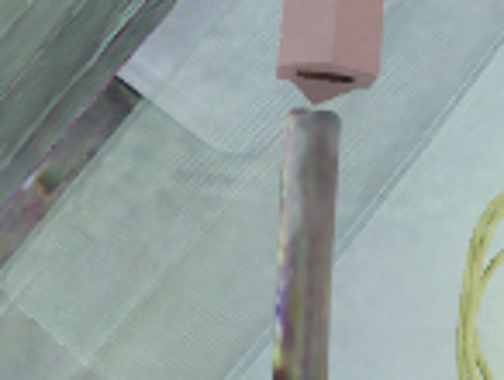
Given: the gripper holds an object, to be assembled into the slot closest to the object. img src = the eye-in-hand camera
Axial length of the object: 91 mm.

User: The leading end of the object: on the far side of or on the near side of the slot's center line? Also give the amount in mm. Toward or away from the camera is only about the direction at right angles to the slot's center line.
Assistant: Hard to tell from this view: probably between 7.0 mm to the near side and 7.0 mm to the far side. A closer look or another angle would help.
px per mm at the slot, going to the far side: 1.1
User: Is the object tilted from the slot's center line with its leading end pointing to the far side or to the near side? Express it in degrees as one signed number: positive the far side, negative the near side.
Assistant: -1
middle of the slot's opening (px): (325, 76)
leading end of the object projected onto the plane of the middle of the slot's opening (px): (316, 78)
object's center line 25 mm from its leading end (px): (309, 218)
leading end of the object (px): (312, 110)
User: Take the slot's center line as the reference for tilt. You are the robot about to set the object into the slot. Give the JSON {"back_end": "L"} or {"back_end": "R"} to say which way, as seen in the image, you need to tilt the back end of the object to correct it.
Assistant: {"back_end": "L"}
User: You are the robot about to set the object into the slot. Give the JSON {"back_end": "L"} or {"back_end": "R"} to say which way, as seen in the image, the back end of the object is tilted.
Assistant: {"back_end": "R"}
